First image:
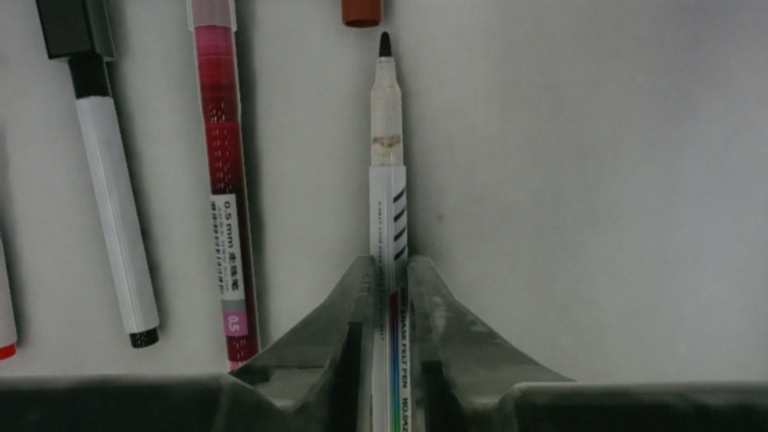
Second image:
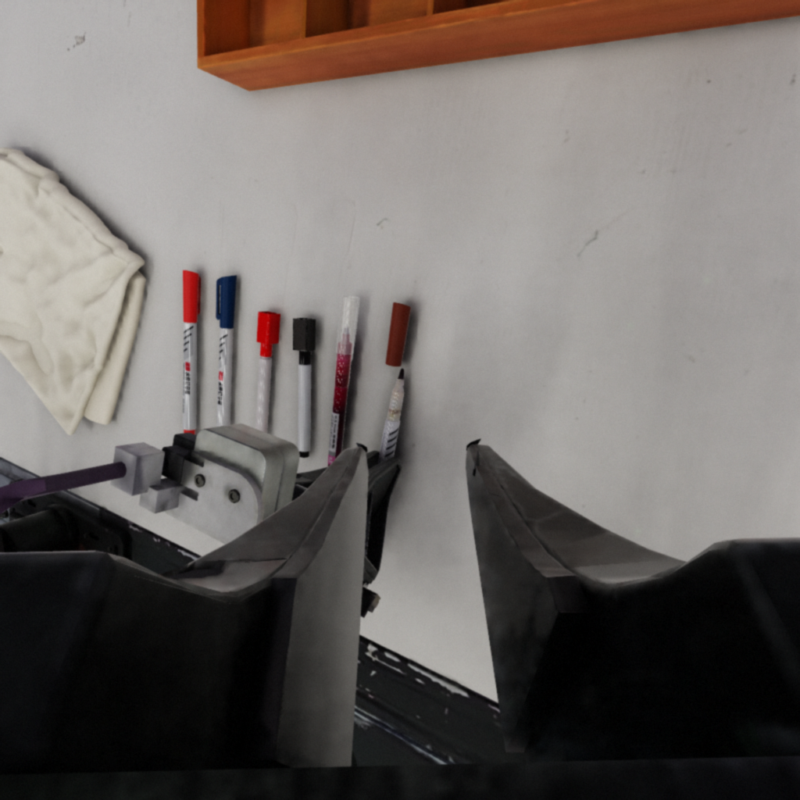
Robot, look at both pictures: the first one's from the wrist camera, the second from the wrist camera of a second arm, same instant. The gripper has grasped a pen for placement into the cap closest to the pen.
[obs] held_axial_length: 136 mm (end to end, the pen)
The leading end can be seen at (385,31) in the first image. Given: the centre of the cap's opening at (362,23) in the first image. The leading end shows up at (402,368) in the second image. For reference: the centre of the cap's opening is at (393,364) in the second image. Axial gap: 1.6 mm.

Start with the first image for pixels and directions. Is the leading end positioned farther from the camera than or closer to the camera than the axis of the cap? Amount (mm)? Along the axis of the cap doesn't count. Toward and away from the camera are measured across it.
Farther, 2.7 mm
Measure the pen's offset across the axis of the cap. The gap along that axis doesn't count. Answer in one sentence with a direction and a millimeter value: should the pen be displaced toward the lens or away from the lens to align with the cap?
It should be displaced 2.7 mm toward the lens.
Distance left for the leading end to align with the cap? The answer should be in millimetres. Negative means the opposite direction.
6.1
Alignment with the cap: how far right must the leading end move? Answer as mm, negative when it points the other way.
-6.1
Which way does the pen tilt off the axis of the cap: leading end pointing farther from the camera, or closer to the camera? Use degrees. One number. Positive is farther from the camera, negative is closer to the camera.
4
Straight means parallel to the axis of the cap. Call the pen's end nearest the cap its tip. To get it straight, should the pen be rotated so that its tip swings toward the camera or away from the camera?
Toward the camera
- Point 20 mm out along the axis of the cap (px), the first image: (364,100)
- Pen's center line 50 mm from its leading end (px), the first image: (388,214)
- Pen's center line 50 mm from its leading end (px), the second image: (389,438)
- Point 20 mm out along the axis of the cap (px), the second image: (389,392)
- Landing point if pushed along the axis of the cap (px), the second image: (403,366)
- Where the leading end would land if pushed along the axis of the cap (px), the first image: (384,25)
